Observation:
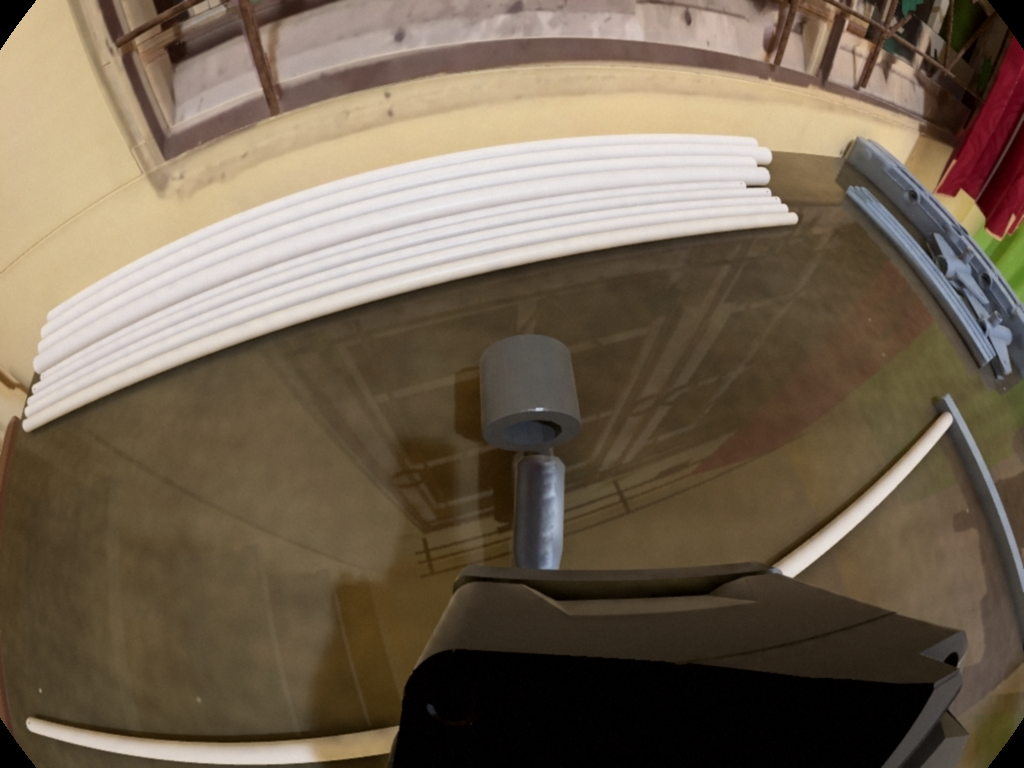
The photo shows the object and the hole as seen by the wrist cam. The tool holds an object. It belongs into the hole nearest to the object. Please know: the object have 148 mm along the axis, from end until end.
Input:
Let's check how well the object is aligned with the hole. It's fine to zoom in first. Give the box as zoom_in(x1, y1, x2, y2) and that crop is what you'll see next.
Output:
zoom_in(420, 370, 660, 610)
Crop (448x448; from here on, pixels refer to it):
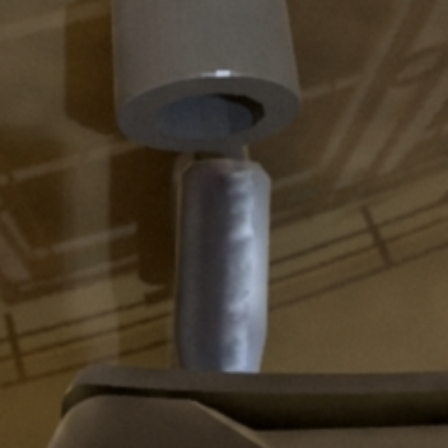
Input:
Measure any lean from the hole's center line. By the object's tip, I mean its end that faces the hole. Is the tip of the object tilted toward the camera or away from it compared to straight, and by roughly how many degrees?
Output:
Toward the camera, 13°
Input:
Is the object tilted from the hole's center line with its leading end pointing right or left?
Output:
right
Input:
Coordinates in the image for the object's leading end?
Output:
(224, 163)
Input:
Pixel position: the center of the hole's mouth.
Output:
(209, 117)
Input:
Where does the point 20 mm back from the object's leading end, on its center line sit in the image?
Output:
(222, 271)
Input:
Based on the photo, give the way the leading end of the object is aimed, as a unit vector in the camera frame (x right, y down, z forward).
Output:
[0.03, -0.95, 0.30]
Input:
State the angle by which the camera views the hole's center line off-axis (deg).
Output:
66
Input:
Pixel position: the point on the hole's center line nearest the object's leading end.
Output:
(213, 160)
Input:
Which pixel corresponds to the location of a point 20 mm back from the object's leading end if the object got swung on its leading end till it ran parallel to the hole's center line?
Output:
(234, 268)
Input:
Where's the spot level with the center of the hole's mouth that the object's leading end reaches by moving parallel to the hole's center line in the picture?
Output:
(220, 120)
